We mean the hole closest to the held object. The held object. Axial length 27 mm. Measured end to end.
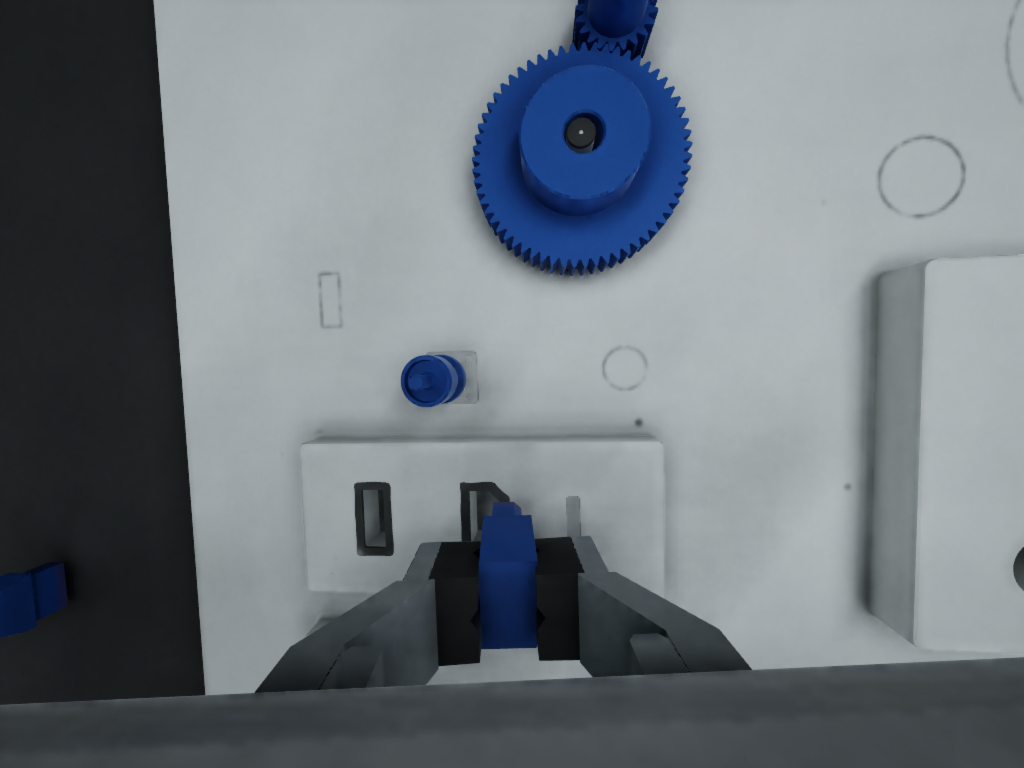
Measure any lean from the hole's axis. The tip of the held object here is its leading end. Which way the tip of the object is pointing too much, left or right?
It points too much to the left.

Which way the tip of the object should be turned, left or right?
It should be turned to the right.

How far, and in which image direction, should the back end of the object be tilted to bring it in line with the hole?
9° to the left

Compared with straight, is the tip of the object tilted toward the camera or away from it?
The tip is tilted 6° toward the camera.

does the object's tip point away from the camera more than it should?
no

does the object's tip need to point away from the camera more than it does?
yes

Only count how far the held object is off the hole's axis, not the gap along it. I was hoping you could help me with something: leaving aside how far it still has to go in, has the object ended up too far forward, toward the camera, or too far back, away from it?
forward

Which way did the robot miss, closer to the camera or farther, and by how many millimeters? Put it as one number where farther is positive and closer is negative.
-4.1 mm

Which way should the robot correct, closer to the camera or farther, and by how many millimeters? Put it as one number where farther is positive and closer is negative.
+4.1 mm

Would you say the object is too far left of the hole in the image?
No
